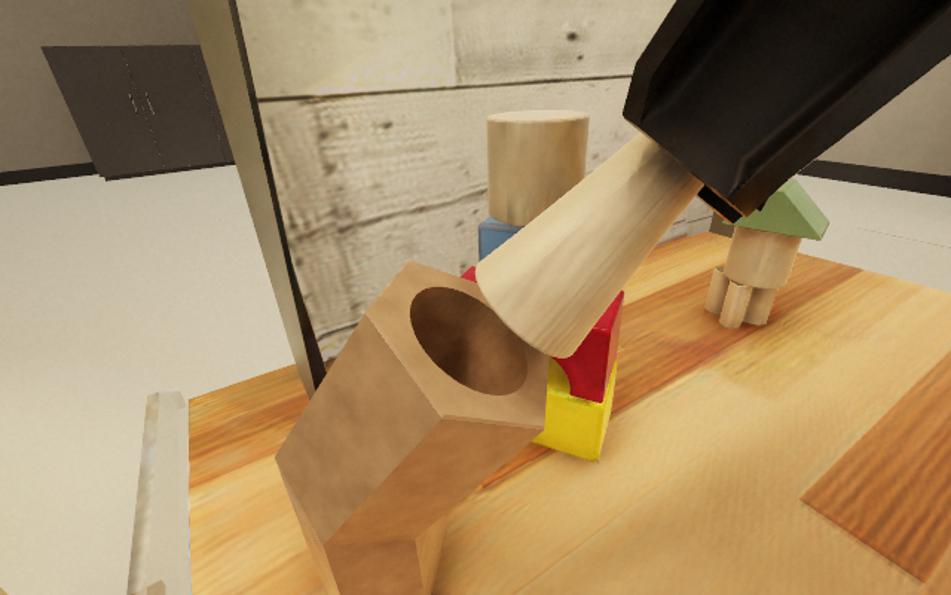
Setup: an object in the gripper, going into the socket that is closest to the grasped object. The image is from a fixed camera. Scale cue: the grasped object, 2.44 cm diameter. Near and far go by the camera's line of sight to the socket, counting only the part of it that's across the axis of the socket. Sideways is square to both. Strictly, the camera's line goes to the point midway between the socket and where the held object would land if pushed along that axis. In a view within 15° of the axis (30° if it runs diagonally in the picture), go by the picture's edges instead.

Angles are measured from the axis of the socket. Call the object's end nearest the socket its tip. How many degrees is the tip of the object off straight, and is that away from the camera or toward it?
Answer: 6°, toward the camera
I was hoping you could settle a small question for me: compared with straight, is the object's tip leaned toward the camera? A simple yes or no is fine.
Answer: Yes
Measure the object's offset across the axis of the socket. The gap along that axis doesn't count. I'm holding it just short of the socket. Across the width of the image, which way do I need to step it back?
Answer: To the left.
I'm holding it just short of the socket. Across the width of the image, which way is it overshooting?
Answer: To the right.
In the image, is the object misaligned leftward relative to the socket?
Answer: No
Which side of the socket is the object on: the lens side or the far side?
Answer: the far side
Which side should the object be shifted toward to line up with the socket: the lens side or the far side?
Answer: the lens side
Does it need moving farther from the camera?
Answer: No.
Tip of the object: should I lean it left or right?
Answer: Right.
